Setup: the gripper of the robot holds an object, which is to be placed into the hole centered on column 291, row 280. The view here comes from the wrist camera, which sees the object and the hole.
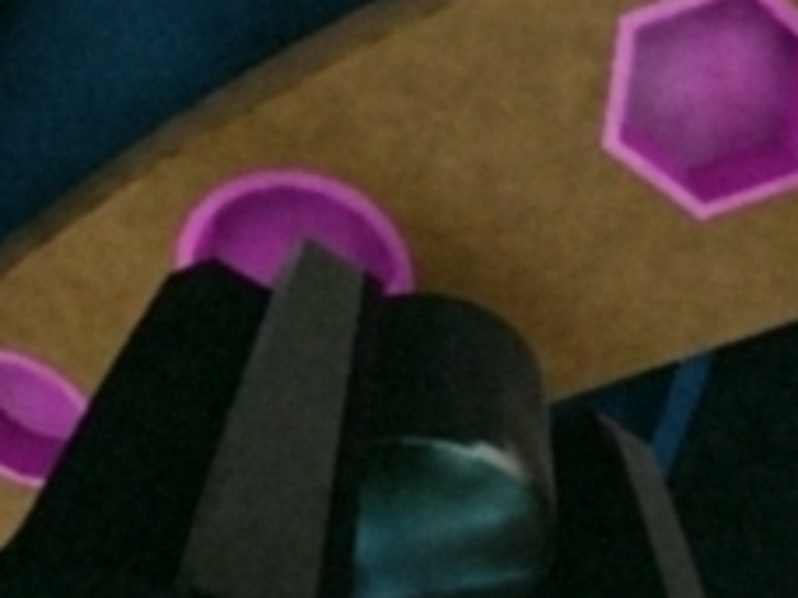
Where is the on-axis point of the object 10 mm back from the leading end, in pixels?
[414, 474]

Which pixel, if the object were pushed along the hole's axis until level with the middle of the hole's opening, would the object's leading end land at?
[439, 228]

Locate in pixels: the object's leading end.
[421, 396]

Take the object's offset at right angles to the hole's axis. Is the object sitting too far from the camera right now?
No

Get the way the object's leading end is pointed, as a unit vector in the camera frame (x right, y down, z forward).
[0.07, -0.70, 0.71]

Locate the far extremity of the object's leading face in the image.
[392, 478]

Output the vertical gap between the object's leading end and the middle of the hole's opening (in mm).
32.2

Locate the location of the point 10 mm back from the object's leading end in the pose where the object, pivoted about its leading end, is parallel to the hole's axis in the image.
[413, 475]
